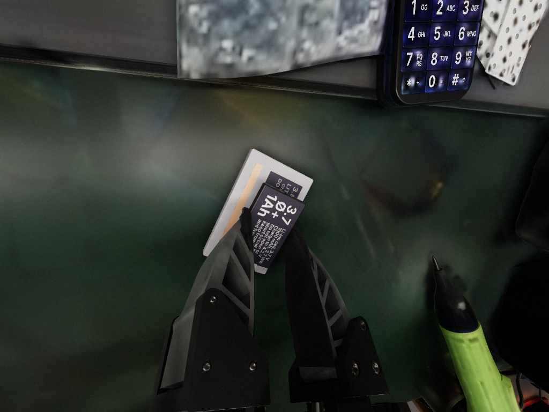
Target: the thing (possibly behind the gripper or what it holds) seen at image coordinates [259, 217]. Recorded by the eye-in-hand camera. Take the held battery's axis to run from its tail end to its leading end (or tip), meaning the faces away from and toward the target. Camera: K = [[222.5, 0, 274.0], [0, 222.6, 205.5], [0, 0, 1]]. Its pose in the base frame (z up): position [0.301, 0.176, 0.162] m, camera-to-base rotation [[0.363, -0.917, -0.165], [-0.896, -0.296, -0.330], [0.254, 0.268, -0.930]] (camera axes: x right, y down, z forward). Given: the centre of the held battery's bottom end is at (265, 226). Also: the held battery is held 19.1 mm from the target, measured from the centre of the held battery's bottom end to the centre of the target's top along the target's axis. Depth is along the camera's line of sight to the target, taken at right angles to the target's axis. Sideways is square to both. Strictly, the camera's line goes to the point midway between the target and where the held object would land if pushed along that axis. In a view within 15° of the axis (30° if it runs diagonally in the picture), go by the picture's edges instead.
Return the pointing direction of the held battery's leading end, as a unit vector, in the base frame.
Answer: [0.06, 0.11, -0.99]
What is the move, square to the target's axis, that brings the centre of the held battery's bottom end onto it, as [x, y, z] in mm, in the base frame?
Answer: [0.2, 0.0, 0.0]
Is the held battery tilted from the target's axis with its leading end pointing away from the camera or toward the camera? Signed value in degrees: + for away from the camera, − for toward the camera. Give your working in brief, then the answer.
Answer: If it were straight, the held battery would be seen about 24° from end-on
It's seen about 31° from end-on
Its tail end leans 31 - 24 = 7° away from the camera, so its leading end points toward the camera
Answer: -7
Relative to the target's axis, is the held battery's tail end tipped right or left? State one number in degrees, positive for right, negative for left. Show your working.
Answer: Leading end at (265, 226)
10 mm back along its center line: (269, 233)
If it were straight, that would be at (268, 232)
The difference has a component of 0.4 px right
At about 1.63 px/mm, that's 0.4 / 1.63 = 0.2 mm
Its tail end leans asin(0.2 / 10) = 1° that way, so its leading end points left
Answer: 1
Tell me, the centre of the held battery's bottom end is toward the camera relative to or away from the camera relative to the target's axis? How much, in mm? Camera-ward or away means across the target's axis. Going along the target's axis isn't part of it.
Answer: 0.2 mm away
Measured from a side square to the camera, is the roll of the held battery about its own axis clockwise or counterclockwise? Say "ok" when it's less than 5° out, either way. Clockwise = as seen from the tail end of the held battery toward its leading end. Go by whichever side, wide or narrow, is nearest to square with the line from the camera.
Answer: Counterclockwise
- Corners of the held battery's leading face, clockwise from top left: (263, 181), (303, 201), (266, 265), (225, 252)
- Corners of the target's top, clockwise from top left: (252, 147), (314, 179), (265, 275), (201, 255)
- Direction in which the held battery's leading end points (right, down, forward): [-0.33, -0.35, 0.88]
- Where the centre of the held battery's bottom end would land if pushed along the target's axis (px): (259, 217)
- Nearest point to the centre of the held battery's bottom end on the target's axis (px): (265, 226)
